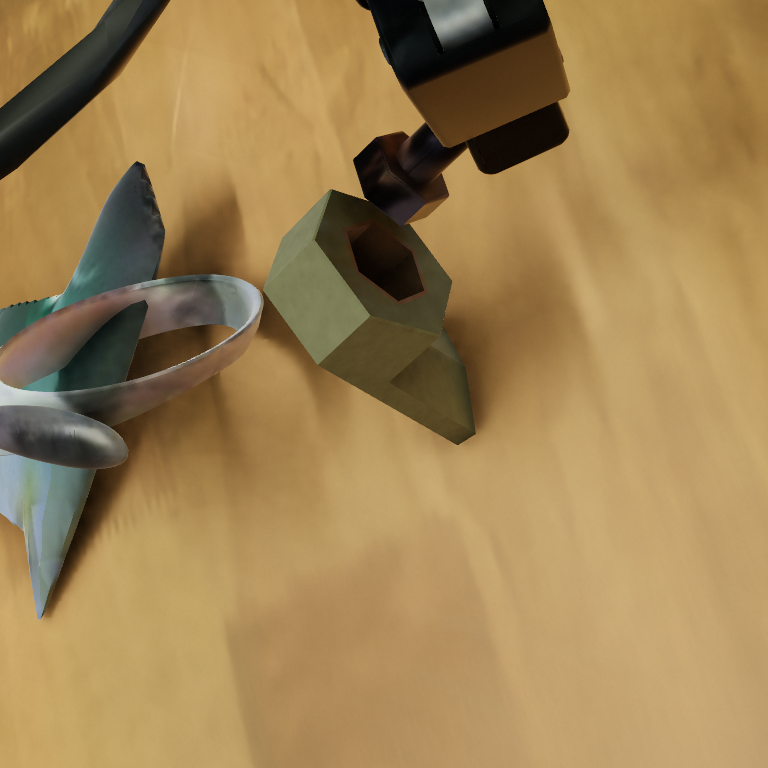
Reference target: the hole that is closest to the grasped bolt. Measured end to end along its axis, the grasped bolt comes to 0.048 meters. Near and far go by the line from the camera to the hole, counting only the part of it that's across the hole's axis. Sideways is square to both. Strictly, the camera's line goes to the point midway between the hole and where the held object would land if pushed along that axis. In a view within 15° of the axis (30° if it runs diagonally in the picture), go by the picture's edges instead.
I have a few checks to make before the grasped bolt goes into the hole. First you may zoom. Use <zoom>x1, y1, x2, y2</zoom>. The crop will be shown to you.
<zoom>210, 0, 550, 340</zoom>
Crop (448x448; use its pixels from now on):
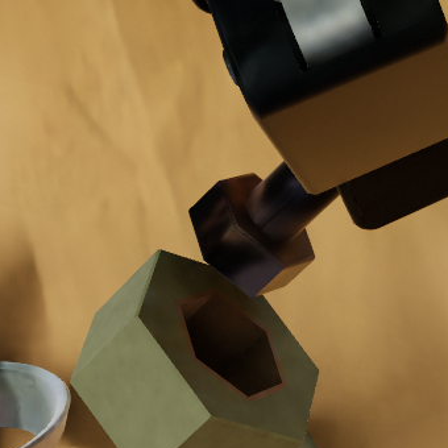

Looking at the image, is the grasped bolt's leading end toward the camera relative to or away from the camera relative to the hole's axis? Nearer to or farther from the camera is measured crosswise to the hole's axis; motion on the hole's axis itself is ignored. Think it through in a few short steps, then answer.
Leading end at [232, 253], hole at [231, 344]
Gap along the axis ≈ 6.7 mm
Pushed straight in, it lands at [209, 275]
Its miss has a component of 32.1 px away from the camera
Scale that way ≈ 2.92 px/mm
Offset = 32.1 / 2.92 = 11.0 mm
=> away

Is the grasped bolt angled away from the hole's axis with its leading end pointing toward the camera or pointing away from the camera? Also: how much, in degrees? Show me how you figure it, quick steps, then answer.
Leading end at [232, 253]
10 mm back along its center line: [268, 219]
If it were straight, that would be at [267, 219]
The difference has a component of 0.6 px away from the camera
At about 2.77 px/mm, that's 0.6 / 2.77 = 0.2 mm
Its rear end leans asin(0.2 / 10) = 1° that way, so its leading end points toward the camera
=> 1 degree toward

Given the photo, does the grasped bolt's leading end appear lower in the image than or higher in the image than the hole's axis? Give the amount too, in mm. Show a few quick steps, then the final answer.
Leading end at [232, 253], hole at [231, 344]
Gap along the axis ≈ 6.7 mm
Pushed straight in, it lands at [209, 275]
Its miss has a component of 64.6 px up in the image
Scale that way ≈ 5.56 px/mm
Offset = 64.6 / 5.56 = 11.6 mm
=> 11.6 mm higher

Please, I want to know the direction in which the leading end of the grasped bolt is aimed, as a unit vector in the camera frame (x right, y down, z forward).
[-0.63, 0.54, 0.55]
